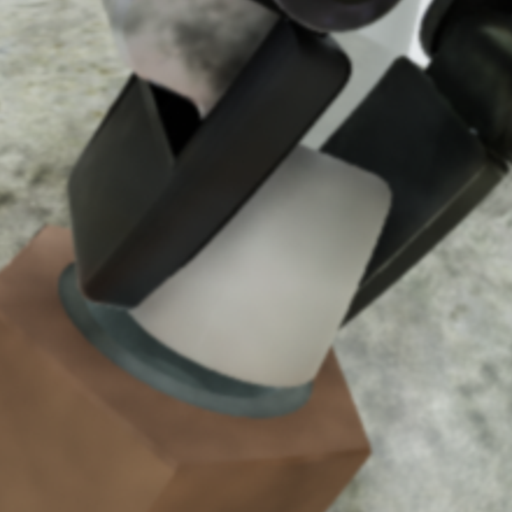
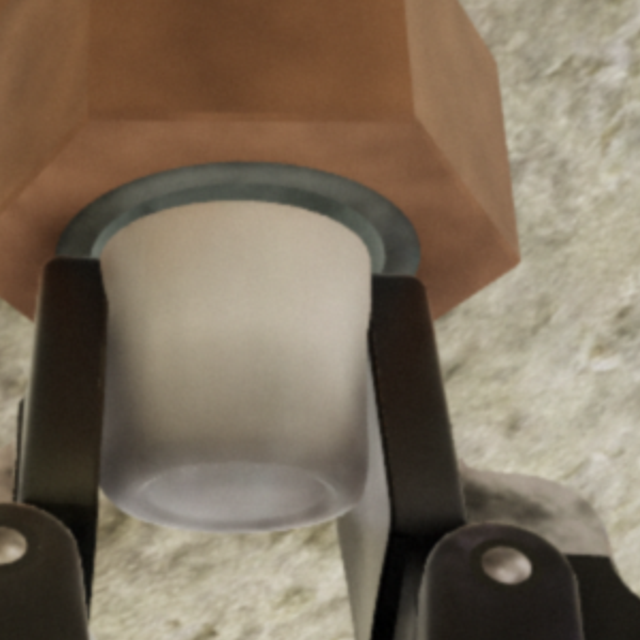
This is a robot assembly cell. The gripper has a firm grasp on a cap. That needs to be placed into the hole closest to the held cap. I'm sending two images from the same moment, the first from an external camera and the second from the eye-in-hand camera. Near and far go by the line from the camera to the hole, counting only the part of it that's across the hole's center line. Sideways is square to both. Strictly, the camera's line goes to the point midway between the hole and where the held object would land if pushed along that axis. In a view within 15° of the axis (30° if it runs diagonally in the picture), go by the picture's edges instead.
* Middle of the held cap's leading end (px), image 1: x=220, y=329
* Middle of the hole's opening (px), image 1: x=190, y=325
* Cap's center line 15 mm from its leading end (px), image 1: x=269, y=217
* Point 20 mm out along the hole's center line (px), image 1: x=256, y=187
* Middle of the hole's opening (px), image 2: x=237, y=265
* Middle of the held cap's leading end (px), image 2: x=234, y=263
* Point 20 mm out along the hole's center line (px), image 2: x=241, y=444
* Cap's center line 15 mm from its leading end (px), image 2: x=235, y=406
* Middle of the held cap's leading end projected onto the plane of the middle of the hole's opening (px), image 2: x=233, y=239
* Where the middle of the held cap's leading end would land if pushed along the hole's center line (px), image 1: x=211, y=347
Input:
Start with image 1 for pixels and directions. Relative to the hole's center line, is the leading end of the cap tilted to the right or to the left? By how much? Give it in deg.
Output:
3 degrees right
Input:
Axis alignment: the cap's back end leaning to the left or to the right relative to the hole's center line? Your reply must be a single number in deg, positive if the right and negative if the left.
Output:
-3
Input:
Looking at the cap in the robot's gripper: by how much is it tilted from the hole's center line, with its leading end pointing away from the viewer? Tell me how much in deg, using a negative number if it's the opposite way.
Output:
-4
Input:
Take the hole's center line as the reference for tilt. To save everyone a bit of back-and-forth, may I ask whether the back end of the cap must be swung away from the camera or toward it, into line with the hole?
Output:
Toward
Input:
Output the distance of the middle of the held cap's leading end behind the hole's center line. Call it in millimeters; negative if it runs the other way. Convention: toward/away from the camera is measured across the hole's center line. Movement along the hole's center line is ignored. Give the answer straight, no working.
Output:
-3.3
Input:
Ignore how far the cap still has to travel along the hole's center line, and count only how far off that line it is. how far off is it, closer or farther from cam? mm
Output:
closer, 3.3 mm
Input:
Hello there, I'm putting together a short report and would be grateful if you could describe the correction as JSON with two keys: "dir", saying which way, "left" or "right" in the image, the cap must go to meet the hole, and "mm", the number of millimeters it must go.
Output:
{"dir": "left", "mm": 3.7}
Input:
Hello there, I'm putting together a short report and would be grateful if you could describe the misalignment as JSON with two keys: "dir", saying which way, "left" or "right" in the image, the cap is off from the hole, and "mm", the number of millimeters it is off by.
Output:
{"dir": "right", "mm": 3.7}
